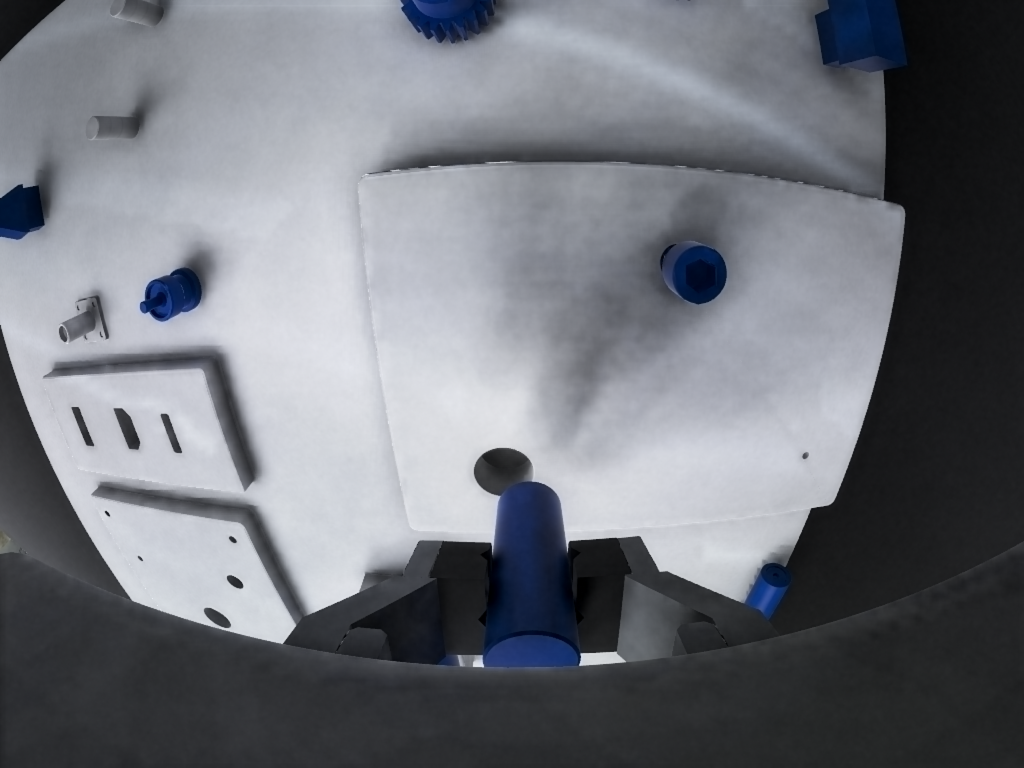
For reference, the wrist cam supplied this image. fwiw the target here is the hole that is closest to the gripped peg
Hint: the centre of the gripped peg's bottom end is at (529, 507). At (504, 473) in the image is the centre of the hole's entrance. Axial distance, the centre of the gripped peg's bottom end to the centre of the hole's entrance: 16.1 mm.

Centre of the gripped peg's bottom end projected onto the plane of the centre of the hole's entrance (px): (528, 470)
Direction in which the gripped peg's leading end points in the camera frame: [0.02, -0.29, 0.96]
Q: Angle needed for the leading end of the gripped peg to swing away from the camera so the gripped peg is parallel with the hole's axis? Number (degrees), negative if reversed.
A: -8
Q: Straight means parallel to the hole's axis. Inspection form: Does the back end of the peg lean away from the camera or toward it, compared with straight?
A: The back end leans 8° toward the camera.
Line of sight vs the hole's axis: 36°
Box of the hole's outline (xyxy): [474, 448, 533, 495]
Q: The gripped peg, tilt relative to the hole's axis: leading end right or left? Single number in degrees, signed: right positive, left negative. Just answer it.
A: 0
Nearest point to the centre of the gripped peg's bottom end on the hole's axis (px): (501, 510)
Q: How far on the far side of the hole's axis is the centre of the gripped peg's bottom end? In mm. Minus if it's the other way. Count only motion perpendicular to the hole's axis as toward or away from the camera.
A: -1
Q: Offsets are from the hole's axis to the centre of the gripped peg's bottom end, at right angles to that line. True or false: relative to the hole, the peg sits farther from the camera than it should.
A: False
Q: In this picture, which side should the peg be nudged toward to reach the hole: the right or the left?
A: It should be nudged toward the left.
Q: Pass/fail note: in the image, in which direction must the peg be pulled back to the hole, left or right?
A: Left
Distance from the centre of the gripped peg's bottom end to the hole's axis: 7 mm
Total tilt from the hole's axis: 8°
